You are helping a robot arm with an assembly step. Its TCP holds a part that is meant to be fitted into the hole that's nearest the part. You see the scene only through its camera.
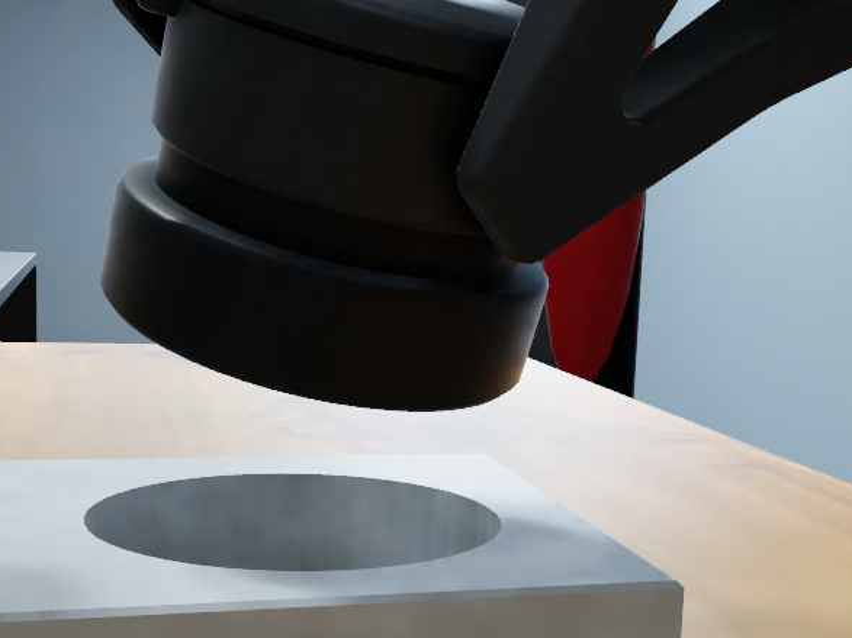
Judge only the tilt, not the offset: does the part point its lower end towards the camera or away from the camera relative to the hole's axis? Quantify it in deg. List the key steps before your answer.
If it were straight, the part would be seen about 85° from end-on
It's seen about 72° from end-on
Its back end leans 85 - 72 = 13° towards the camera, so its lower end points away from the camera
So: Away, 13°
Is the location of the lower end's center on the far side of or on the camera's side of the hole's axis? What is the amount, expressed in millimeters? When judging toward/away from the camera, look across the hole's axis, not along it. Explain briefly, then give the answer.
Lower end at (316, 326), hole at (297, 514)
Gap along the axis ≈ 21.5 mm
Pushed straight in, it lands at (311, 526)
Its miss has a component of 11.2 px towards the camera
Scale that way ≈ 2.16 px/mm
Offset = 11.2 / 2.16 = 5.2 mm
So: Camera's side, 5.2 mm
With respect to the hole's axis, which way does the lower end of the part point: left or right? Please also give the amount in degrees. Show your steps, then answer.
Lower end at (316, 326)
30 mm back along its center line: (380, 40)
If it were straight, that would be at (322, 31)
The difference has a component of 55.9 px right
At about 10.16 px/mm, that's 55.9 / 10.16 = 5.5 mm
Its back end leans asin(5.5 / 30) = 11° that way, so its lower end points left
So: Left, 11°
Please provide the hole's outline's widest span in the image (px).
416 px
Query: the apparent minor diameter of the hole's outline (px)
98 px
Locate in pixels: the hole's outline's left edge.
(81, 513)
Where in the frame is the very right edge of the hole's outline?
(502, 516)
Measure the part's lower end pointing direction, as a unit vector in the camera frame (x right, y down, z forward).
[-0.26, 0.91, 0.34]
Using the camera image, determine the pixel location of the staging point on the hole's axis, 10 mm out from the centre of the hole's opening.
(298, 426)
